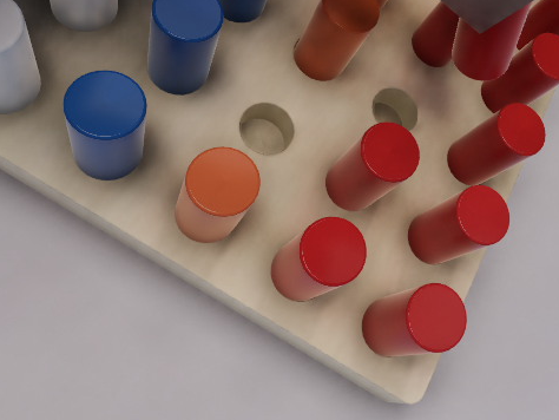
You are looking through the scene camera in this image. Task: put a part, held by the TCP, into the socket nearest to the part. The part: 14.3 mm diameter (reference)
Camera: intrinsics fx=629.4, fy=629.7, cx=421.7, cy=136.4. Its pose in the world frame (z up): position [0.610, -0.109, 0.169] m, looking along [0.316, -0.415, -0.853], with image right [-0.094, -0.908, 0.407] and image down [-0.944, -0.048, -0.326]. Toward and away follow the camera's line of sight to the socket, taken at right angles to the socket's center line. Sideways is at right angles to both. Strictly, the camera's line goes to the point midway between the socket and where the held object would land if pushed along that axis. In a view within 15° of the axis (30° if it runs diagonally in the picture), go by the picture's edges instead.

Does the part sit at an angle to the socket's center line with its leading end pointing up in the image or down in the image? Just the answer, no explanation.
Down
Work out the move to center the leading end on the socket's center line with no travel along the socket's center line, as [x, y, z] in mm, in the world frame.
[-1.0, 8.6, 0.0]
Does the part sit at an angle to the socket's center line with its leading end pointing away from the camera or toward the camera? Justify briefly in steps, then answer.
Leading end at (480, 57)
10 mm back along its center line: (488, 31)
If it were straight, that would be at (501, 39)
The difference has a component of 3.0 px toward the camera
At about 3.26 px/mm, that's 3.0 / 3.26 = 0.9 mm
Its rear end leans asin(0.9 / 10) = 5° that way, so its leading end points away from the camera
So: Away
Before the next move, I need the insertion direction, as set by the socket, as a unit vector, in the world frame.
[0.00, 0.00, -1.00]
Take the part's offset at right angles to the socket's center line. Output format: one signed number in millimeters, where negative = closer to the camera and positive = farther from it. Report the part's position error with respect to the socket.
7.0
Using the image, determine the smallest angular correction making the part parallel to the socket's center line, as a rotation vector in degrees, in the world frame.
[17, -11, 0]
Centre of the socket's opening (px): (395, 110)
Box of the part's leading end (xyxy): [451, 34, 509, 82]
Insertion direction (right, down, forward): [-0.41, 0.33, 0.85]
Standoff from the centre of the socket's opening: 34.4 mm
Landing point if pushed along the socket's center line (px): (423, 109)
